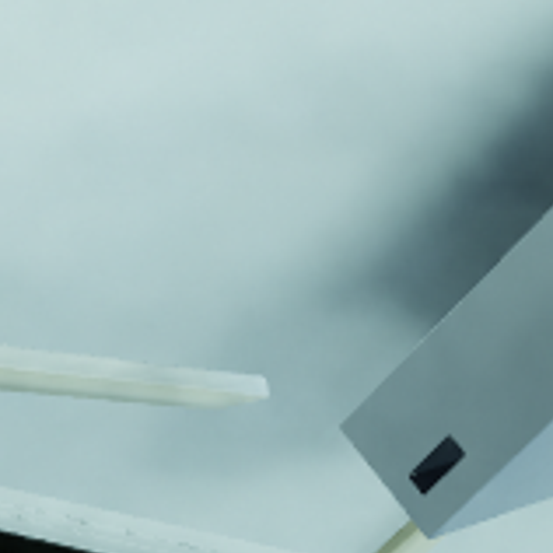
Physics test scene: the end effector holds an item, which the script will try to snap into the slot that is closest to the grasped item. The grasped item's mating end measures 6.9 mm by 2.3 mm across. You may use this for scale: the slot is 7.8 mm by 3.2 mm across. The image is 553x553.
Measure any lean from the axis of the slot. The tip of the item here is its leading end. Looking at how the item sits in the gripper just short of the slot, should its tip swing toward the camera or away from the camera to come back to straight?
Its tip should swing 8° toward the camera.
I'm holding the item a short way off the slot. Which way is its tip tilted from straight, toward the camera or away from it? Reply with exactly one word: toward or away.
away
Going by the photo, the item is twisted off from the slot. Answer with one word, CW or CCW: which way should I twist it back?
CCW
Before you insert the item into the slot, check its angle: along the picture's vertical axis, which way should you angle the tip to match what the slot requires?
Up
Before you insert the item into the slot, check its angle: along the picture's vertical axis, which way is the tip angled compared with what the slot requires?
Down
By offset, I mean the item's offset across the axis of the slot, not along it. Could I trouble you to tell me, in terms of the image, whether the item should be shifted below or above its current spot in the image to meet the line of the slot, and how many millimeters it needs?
Below, 13 mm
